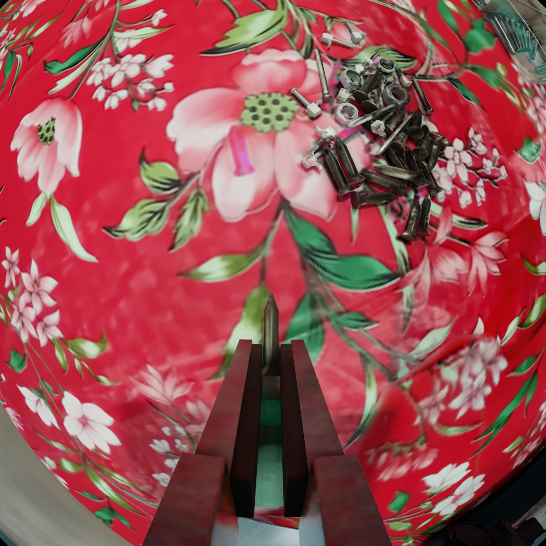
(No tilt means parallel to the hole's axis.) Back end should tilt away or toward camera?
toward
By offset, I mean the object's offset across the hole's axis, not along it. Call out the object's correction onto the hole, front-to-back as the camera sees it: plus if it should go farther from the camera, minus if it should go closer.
-9.3 mm
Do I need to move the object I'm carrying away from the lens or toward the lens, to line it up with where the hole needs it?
I need to move it toward the lens.
